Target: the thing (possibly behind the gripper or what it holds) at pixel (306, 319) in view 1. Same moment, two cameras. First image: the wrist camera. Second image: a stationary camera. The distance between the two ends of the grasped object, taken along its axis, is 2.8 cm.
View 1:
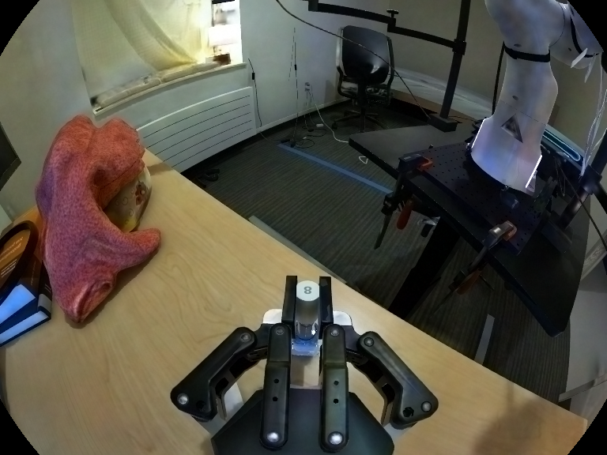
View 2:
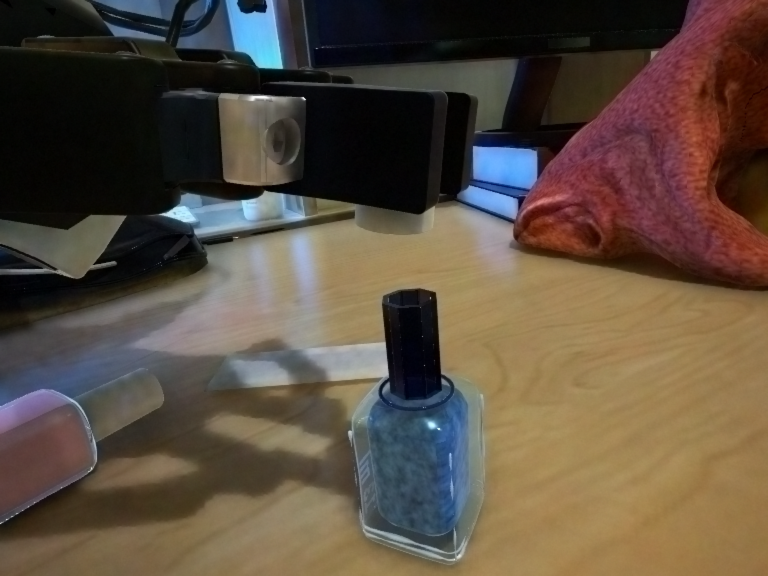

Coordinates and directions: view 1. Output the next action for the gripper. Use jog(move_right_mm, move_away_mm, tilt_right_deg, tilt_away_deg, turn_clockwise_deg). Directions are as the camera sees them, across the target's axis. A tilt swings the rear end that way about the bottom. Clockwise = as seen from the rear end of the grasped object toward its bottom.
jog(0.3, 2.7, 0, -10, 0)
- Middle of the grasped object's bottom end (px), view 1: (306, 313)
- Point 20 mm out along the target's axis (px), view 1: (307, 309)
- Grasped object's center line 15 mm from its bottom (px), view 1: (307, 301)
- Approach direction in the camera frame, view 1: [-0.01, 0.70, 0.71]
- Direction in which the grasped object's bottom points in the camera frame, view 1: [-0.03, 0.81, 0.59]
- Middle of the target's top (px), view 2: (409, 297)
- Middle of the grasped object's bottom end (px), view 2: (393, 224)
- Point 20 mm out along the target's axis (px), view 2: (402, 213)
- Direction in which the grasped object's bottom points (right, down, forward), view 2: [-0.06, 0.92, 0.39]
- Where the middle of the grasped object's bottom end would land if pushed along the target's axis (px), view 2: (399, 296)
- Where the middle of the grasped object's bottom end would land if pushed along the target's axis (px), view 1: (305, 322)
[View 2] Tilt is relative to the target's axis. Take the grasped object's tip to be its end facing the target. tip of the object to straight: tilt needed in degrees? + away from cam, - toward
-5°
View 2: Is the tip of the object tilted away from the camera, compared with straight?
Yes
